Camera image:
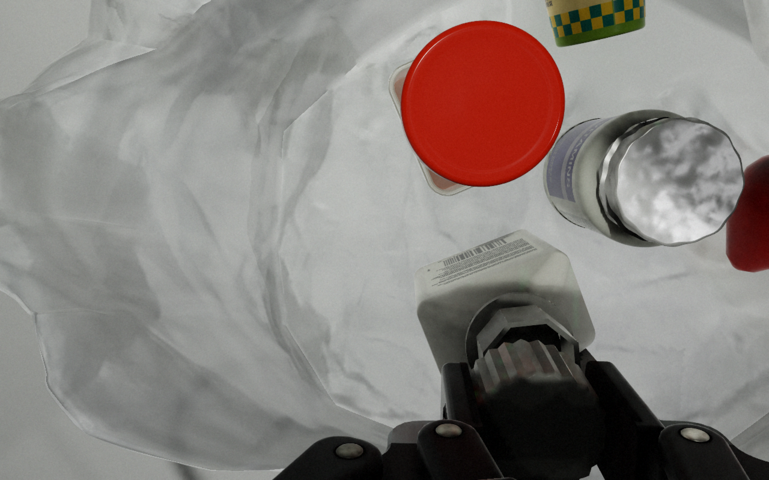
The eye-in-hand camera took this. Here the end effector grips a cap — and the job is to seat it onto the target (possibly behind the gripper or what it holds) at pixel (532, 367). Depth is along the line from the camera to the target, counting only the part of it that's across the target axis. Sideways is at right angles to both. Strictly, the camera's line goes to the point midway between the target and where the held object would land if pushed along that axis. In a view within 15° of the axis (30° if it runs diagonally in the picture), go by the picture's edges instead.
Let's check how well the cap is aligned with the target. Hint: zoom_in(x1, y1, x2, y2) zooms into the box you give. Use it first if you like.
zoom_in(380, 220, 640, 480)
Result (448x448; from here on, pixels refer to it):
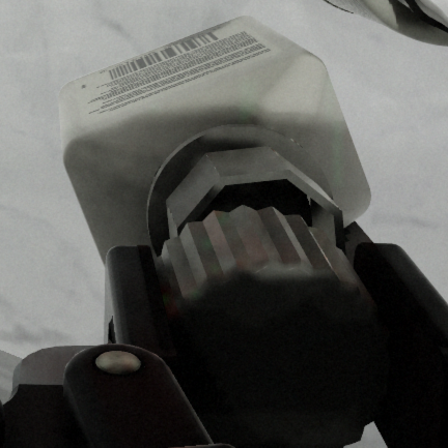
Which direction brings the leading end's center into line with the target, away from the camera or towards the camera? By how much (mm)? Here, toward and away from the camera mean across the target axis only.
3.6 mm towards
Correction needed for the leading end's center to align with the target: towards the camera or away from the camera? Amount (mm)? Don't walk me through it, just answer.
3.6 mm towards
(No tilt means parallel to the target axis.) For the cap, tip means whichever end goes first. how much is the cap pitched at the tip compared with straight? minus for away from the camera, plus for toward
+4°
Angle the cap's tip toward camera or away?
away
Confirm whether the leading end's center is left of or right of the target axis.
left
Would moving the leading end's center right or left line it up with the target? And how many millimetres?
6.1 mm right
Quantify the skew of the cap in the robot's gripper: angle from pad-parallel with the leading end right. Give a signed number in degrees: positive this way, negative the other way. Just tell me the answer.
-1
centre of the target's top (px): (262, 253)
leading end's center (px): (246, 307)
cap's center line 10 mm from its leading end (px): (260, 339)
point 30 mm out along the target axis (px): (308, 330)
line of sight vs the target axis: 22°
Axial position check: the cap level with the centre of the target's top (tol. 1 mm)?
no
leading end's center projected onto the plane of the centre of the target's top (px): (238, 290)
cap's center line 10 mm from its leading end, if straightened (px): (259, 334)
